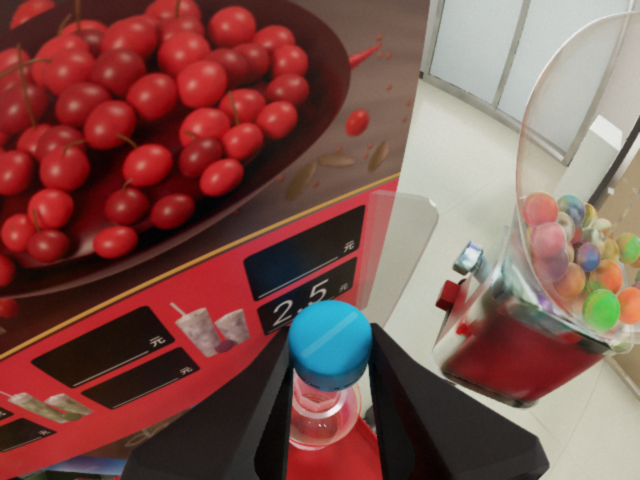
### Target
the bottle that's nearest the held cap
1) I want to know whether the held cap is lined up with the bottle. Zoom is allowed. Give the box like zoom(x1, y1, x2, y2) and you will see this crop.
zoom(240, 290, 400, 450)
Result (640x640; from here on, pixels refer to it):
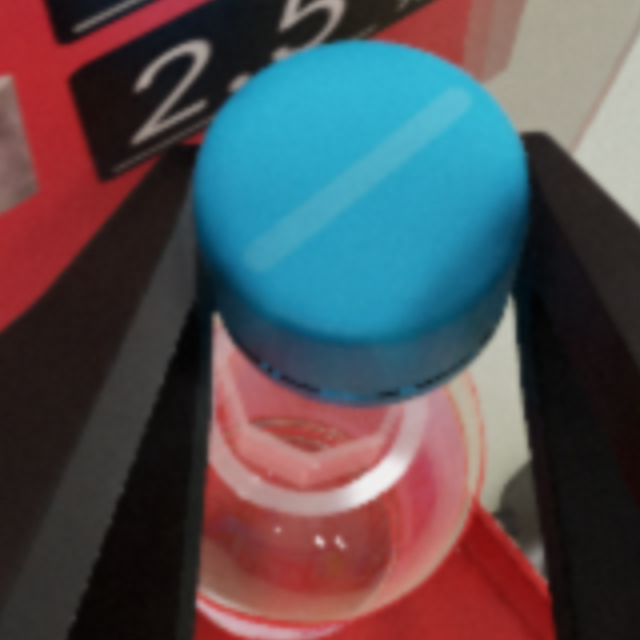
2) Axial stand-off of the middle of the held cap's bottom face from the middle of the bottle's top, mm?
Hard to tell from nearly end-on: about 30 to 46 mm. A look from the side would settle it.
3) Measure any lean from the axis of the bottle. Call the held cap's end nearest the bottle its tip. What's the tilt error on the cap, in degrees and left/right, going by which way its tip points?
5° right
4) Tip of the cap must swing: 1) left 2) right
1
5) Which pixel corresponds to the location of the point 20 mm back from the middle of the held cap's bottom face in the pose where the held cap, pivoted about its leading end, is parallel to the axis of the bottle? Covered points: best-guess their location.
[380, 187]
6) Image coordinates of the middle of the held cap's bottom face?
[361, 263]
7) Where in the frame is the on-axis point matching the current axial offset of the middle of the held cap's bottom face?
[333, 291]
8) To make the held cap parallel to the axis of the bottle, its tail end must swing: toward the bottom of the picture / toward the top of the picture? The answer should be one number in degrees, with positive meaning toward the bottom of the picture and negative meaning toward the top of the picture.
2
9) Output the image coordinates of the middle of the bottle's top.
[316, 369]
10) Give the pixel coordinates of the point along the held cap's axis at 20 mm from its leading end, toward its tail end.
[361, 179]
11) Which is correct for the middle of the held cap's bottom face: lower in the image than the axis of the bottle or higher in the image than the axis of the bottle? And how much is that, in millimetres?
Higher, 3 mm
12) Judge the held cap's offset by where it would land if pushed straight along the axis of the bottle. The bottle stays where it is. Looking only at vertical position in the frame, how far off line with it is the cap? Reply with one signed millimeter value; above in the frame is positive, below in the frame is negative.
+3 mm
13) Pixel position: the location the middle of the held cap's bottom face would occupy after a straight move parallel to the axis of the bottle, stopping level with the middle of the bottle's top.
[339, 346]
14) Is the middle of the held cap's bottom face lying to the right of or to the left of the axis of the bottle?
Right
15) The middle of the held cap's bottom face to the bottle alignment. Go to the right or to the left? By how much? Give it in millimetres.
Left, 3 mm
